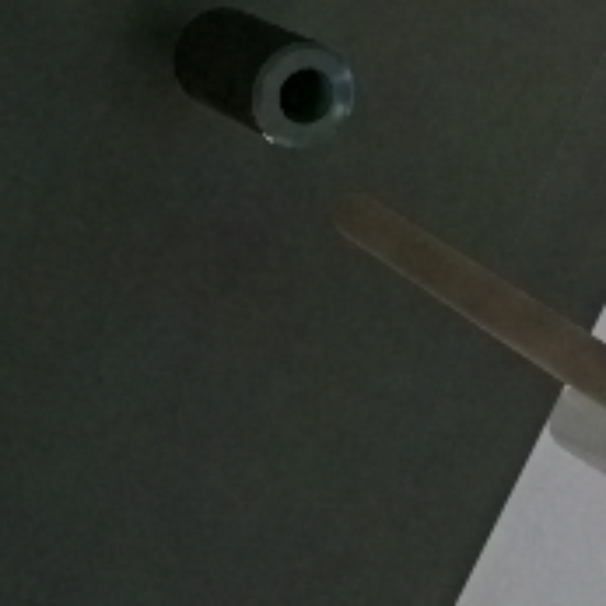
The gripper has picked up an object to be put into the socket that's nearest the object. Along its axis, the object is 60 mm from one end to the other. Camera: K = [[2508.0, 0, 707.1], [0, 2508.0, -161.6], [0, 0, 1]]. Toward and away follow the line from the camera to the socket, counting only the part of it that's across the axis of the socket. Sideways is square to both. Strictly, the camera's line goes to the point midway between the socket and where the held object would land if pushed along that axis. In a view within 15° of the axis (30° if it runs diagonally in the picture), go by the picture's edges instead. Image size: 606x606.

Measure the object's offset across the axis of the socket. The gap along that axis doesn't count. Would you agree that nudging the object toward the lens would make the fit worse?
Yes
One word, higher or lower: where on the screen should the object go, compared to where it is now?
higher
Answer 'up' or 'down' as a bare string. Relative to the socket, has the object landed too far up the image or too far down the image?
down
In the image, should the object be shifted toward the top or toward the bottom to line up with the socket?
Toward the top
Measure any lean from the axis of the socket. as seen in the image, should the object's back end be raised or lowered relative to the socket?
it should be raised.
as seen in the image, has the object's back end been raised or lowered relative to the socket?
it's been lowered.
